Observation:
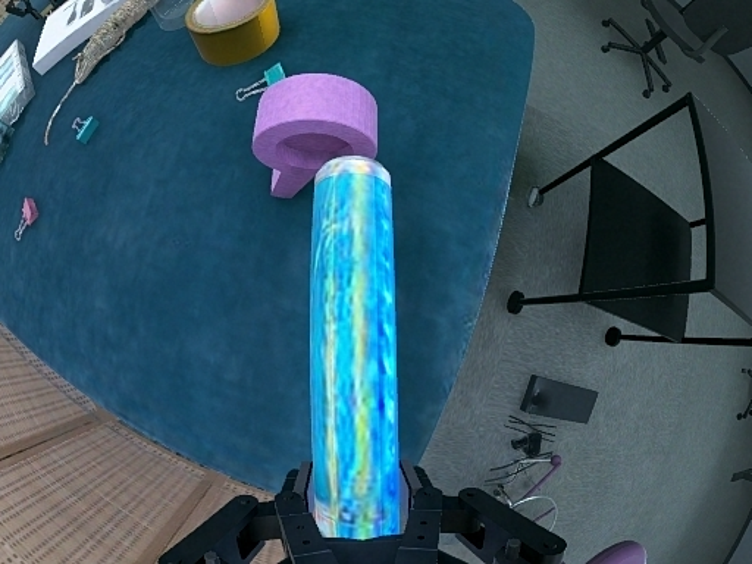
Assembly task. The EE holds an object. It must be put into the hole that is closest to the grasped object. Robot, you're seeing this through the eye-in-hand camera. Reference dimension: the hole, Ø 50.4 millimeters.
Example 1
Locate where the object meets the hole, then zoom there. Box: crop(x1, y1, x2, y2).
crop(160, 100, 520, 460)
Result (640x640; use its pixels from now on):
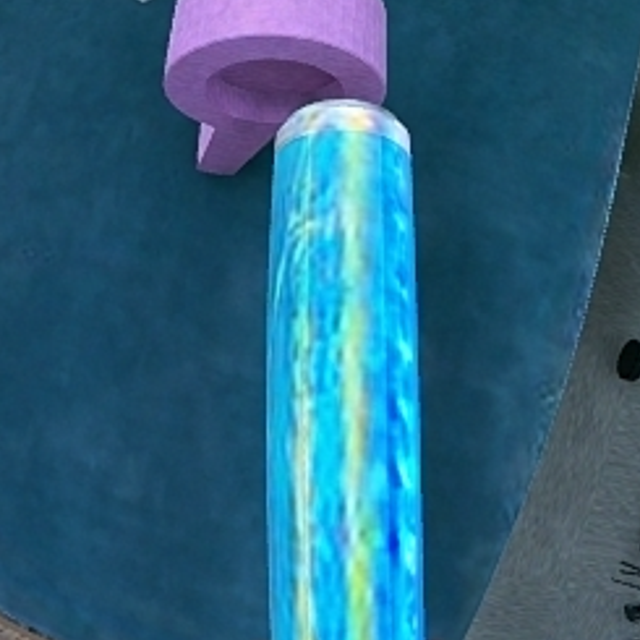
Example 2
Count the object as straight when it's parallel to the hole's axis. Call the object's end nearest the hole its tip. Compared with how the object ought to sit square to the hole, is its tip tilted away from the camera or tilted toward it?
Away from the camera
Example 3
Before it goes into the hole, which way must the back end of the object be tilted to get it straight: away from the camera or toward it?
The back end must be tilted 8° away from the camera.
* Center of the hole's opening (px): (274, 94)
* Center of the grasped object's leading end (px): (342, 131)
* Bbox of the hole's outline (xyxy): [203, 58, 344, 123]
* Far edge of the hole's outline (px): (276, 123)
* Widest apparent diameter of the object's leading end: 119 px
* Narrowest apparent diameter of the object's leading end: 62 px
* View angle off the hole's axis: 63 degrees
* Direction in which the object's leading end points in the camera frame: [-0.02, -0.97, 0.22]
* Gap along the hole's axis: 14.7 mm
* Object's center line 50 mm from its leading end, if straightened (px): (340, 272)
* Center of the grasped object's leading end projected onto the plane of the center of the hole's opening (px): (343, 94)
